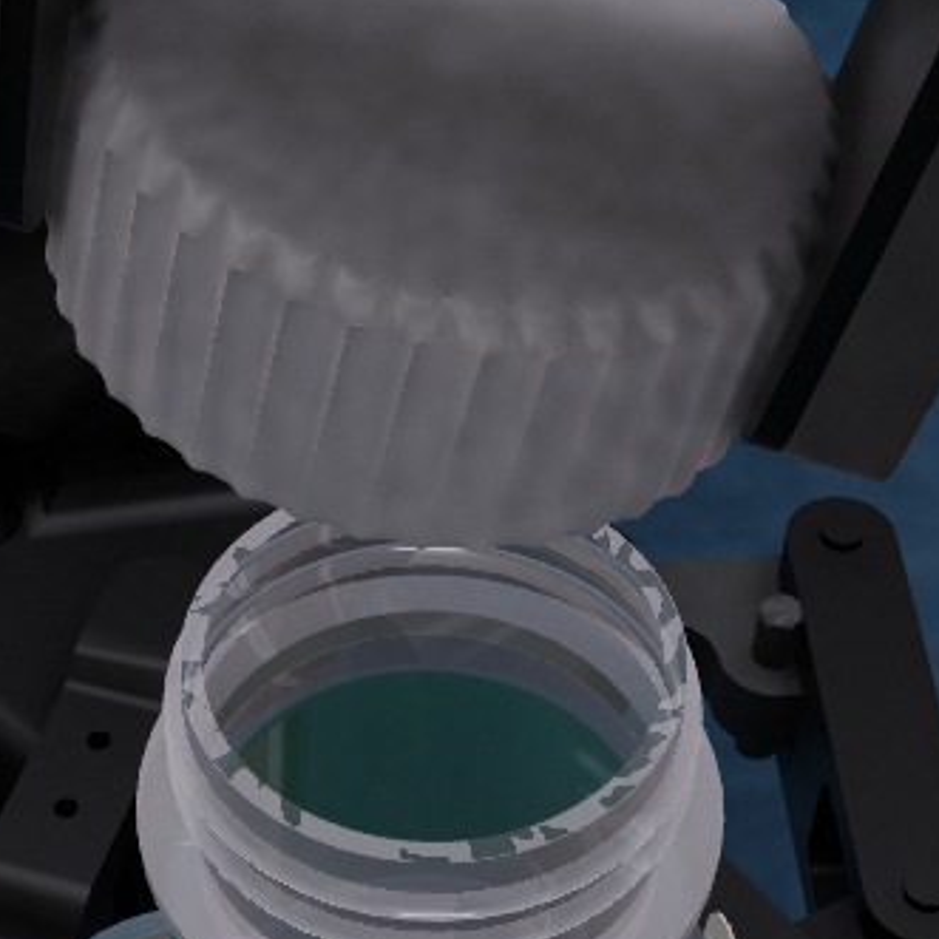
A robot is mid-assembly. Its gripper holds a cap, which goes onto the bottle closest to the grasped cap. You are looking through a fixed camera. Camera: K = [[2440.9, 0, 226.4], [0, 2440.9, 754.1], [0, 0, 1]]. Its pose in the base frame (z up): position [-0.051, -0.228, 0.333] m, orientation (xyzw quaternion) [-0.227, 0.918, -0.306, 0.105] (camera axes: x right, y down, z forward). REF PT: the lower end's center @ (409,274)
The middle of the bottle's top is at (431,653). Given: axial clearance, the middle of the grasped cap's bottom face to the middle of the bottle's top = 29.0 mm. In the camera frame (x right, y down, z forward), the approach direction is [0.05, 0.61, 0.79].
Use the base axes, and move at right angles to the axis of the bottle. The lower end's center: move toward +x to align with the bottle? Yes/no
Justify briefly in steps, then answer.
Move to the right ≈ 1.5 mm, along [-0.90, -0.43, 0.00]
Move further from the camera ≈ -0.4 mm, along [0.43, -0.90, 0.00]
x: 1.5 × -0.9 + -0.4 × 0.43 = -1.5 mm
=> No
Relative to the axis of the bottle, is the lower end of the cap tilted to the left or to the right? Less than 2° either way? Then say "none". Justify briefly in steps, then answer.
Lower end at (409,274)
10 mm back along its center line: (453,117)
If it were straight, that would be at (410,111)
The difference has a component of 42.7 px to the right
At about 21.4 px/mm, that's 42.7 / 21.4 = 2.0 mm
Its upper end leans asin(2.0 / 10) = 12° that way, so its lower end points to the left
=> Left
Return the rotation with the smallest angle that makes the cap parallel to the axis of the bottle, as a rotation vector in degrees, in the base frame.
[-4, 11, 0]
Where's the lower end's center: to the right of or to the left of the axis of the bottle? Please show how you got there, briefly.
Lower end at (409,274), bottle at (431,653)
Gap along the axis ≈ 29.0 mm
Pushed straight on, it lands at (406,648)
Its miss has a component of 25.0 px to the left
Scale that way ≈ 16.87 px/mm
Offset = 25.0 / 16.87 = 1.5 mm
=> Left
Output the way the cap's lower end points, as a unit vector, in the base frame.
[0.19, 0.07, -0.98]
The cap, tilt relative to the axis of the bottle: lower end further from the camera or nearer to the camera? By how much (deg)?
1° further
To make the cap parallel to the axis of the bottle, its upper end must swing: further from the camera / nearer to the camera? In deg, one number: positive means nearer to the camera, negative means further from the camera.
-1
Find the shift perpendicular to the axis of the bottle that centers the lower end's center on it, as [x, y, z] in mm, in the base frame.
[-1.5, -0.3, 0.0]
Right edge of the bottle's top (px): (691,655)
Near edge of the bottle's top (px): (429,863)
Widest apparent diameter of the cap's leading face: 736 px
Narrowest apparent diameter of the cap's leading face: 500 px
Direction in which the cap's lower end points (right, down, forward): [-0.15, 0.58, 0.80]
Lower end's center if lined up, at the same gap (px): (439,279)
